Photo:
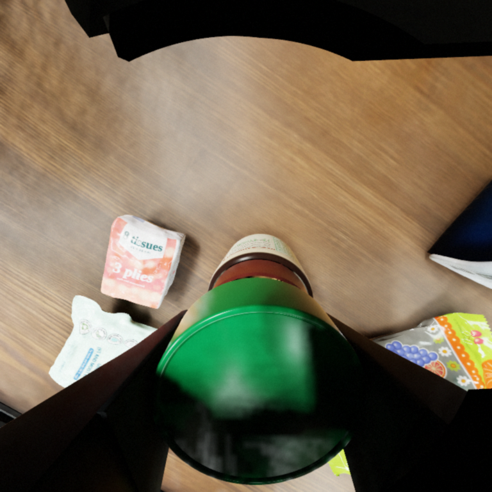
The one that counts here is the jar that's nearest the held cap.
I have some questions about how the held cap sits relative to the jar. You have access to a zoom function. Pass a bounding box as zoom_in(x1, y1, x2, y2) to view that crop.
zoom_in(180, 200, 450, 470)
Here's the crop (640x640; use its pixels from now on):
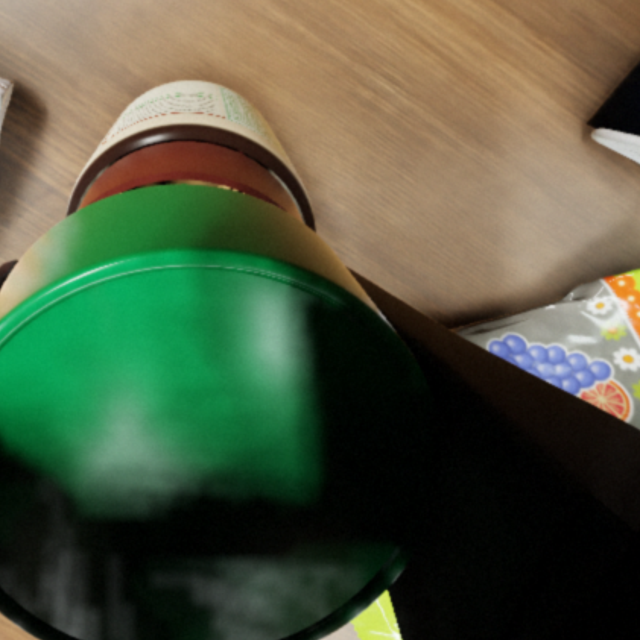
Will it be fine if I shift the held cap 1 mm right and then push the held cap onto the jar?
No. Swing the held cap's back end 6° left and 5° farther from the camera, pivoting on its leading end. Then make that move, and push it straight on.
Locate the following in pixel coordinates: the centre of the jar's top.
x=184, y=298
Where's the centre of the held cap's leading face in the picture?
x=178, y=364
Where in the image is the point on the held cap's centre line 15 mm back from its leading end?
x=185, y=446
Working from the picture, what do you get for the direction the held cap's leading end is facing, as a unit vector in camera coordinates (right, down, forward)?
[-0.02, -0.18, 0.98]
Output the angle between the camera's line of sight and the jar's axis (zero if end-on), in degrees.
39
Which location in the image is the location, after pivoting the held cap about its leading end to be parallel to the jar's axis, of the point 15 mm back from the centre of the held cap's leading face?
x=173, y=452
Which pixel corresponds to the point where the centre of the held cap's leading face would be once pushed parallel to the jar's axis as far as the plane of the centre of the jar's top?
x=182, y=297
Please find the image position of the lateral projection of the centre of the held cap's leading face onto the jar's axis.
x=181, y=366
